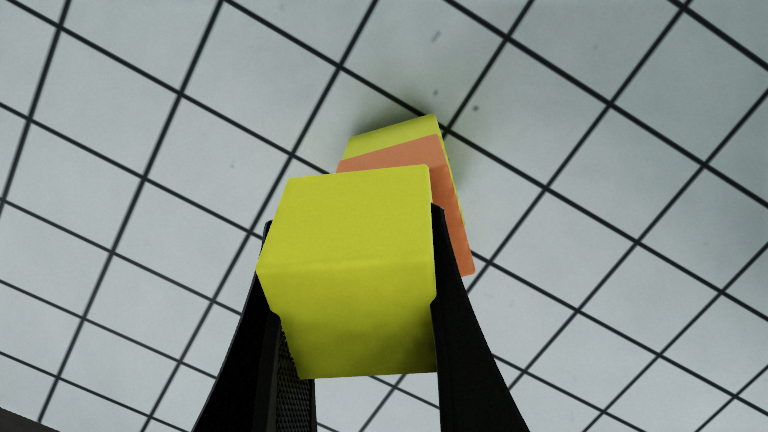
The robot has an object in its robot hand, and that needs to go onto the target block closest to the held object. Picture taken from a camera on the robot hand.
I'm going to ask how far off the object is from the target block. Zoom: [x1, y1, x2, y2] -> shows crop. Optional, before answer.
[170, 30, 570, 430]
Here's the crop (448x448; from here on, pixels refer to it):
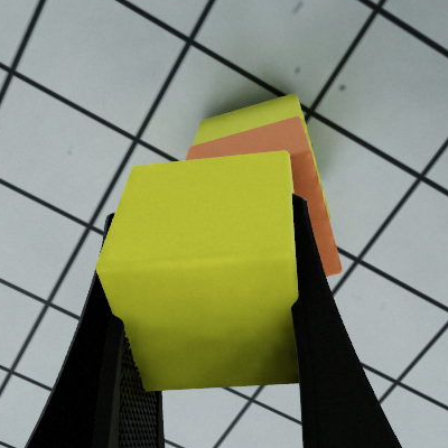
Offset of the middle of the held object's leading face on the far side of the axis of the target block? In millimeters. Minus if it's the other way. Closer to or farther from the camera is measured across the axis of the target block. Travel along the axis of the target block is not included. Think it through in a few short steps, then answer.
Leading end at x=221, y=220, target block at x=261, y=232
Gap along the axis ≈ 6.6 mm
Pushed straight on, it lands at x=223, y=209
Its miss has a component of 21.8 px towards the camera
Scale that way ≈ 3.71 px/mm
Offset = 21.8 / 3.71 = 5.9 mm
=> -5.9
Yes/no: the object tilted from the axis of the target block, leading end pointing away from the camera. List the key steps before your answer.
If it were straight, the object would be seen about 25° from end-on
It's seen about 37° from end-on
Its back end leans 37 - 25 = 12° away from the camera, so its leading end points towards the camera
=> no
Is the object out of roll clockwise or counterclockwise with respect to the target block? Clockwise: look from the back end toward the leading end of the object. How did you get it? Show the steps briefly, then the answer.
Across its leading end, its midline runs from x=149, y=227 to x=296, y=214
Matched to the target block, that would run from x=152, y=235 to x=294, y=204
So it's rolled about 9° clockwise
=> clockwise
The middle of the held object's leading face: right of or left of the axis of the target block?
left
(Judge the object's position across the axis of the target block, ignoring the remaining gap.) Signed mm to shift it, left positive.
-9.6 mm
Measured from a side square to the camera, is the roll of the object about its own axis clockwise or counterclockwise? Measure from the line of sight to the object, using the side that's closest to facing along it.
counterclockwise
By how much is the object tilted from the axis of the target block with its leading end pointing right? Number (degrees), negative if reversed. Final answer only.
1
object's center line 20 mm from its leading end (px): x=214, y=279
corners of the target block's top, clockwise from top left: x=174, y=187, x=311, y=149, x=344, y=274, x=217, y=306
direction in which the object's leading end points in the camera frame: [0.05, -0.59, 0.81]
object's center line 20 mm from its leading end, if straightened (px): x=217, y=261
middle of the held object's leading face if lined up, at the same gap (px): x=262, y=244
